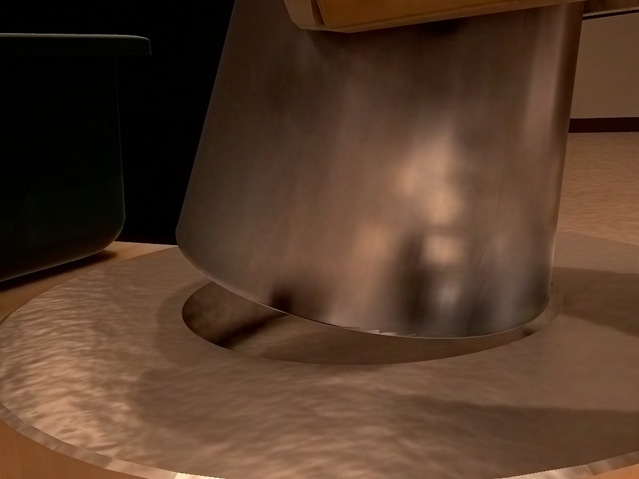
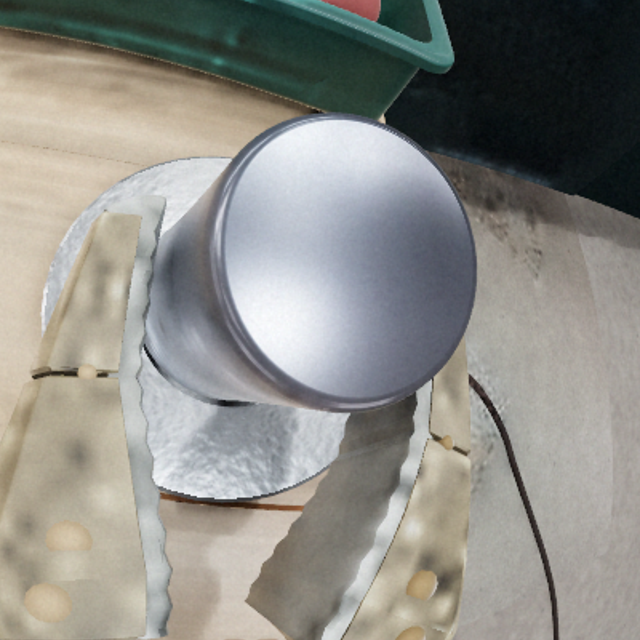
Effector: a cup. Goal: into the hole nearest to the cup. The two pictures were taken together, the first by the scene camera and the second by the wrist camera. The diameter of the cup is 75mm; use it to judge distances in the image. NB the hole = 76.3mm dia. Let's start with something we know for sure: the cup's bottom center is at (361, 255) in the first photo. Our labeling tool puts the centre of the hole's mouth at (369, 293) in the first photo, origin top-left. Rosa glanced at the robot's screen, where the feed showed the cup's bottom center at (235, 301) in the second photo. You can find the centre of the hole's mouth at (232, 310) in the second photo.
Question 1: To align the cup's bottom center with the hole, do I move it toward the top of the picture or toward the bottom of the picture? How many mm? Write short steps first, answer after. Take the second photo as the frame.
Bottom at (235, 301), hole at (232, 310)
Gap along the axis ≈ 8.4 mm
Pushed straight in, it lands at (230, 308)
Its miss has a component of 2.7 px toward the top of the picture
Scale that way ≈ 2.41 px/mm
Offset = 2.7 / 2.41 = 1.1 mm
=> 1.1 mm down
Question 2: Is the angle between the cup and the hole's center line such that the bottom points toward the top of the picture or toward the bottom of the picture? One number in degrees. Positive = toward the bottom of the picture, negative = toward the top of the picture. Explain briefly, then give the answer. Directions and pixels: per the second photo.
Bottom at (235, 301)
50 mm back along its center line: (271, 288)
If it were straight, that would be at (276, 248)
The difference has a component of 39.2 px toward the bottom of the picture
At about 3.44 px/mm, that's 39.2 / 3.44 = 11.4 mm
Its upper end leans asin(11.4 / 50) = 13° that way, so its bottom points toward the top of the picture
=> -13
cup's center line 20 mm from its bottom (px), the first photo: (379, 159)
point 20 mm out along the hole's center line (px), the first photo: (365, 198)
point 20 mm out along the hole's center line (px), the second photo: (244, 295)
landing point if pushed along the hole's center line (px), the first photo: (363, 294)
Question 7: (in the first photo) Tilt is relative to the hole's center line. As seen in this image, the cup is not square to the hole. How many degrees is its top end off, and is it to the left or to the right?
12 degrees, to the right
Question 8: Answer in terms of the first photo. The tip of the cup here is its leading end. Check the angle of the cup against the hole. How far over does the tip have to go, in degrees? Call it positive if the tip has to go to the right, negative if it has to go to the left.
+12°
